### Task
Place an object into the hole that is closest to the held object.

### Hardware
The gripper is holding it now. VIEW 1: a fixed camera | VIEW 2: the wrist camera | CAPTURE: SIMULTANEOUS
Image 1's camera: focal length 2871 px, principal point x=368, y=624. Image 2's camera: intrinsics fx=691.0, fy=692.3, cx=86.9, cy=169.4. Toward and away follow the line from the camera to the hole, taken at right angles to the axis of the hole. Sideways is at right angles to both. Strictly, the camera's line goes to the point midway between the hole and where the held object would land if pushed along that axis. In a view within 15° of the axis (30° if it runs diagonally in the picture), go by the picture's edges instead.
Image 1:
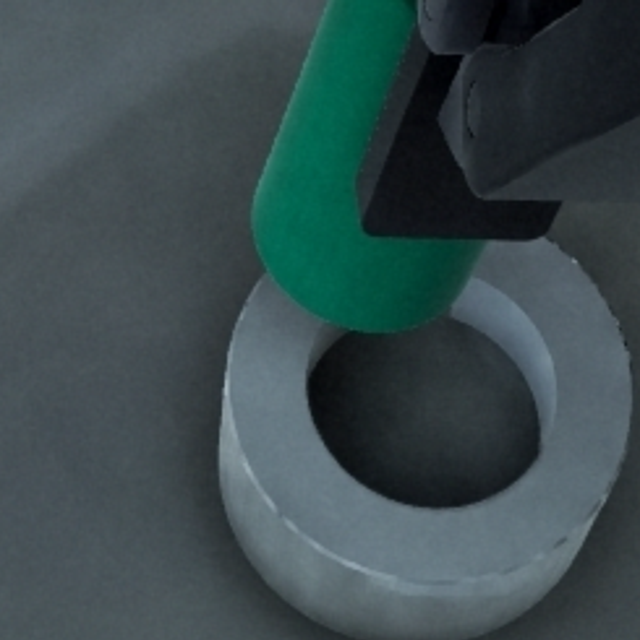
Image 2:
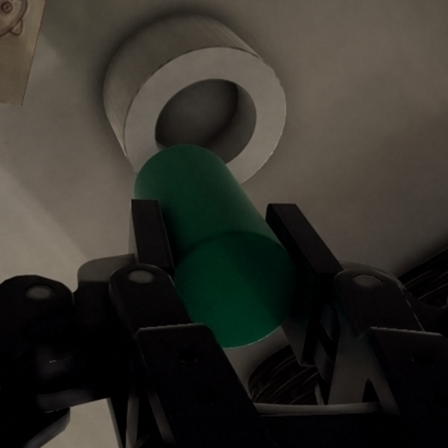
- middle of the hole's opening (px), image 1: x=431, y=386
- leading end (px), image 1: x=363, y=233
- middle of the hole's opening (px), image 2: x=206, y=127
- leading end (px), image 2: x=182, y=189
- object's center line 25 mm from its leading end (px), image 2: x=197, y=225
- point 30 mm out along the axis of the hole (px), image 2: x=240, y=174
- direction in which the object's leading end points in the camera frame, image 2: [-0.03, -0.35, 0.94]
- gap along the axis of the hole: 21.3 mm
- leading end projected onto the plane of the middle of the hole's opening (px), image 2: x=163, y=155
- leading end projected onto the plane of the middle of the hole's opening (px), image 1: x=350, y=296
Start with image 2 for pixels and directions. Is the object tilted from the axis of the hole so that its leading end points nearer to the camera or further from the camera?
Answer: further
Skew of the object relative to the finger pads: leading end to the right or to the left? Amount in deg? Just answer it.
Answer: 2 degrees left
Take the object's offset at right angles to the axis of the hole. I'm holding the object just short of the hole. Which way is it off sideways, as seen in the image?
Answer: Left.
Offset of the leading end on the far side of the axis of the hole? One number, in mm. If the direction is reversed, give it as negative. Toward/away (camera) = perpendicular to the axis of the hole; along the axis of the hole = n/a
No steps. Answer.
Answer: 0.3
